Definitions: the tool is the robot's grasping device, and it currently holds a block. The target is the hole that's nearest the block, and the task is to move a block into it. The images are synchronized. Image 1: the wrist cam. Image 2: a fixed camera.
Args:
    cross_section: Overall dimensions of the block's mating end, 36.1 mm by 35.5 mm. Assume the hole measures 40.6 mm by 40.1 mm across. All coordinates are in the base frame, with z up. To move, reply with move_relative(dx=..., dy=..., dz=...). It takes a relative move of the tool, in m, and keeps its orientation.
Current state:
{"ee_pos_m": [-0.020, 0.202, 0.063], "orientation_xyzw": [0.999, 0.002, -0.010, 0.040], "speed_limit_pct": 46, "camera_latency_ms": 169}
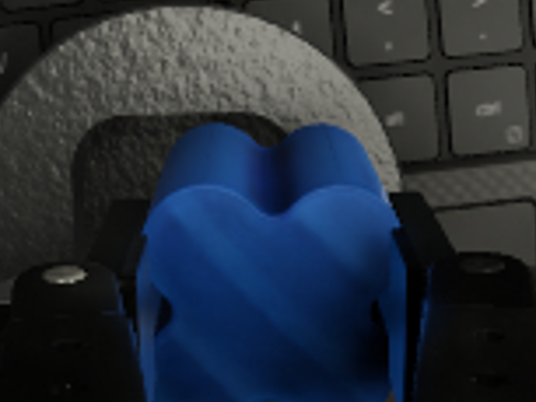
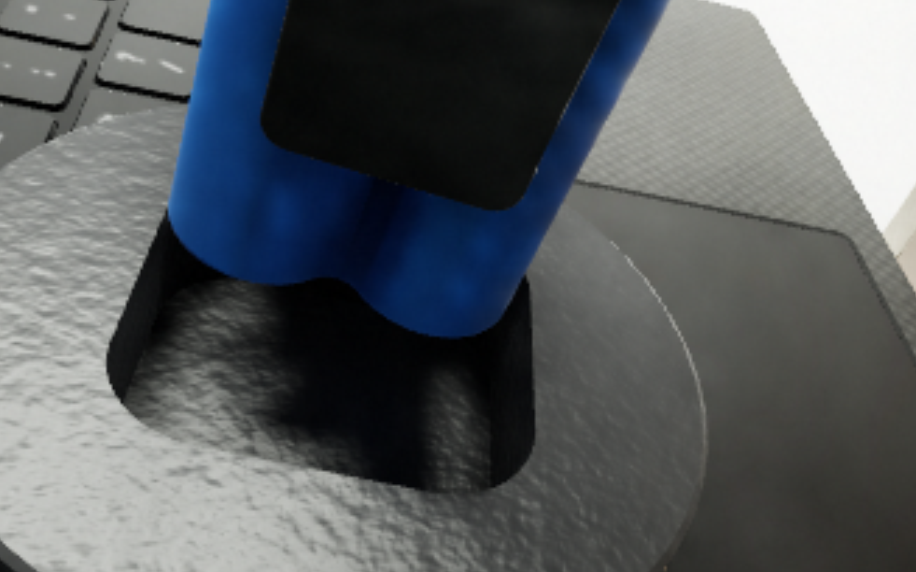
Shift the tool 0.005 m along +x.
move_relative(dx=0.005, dy=0.000, dz=0.000)
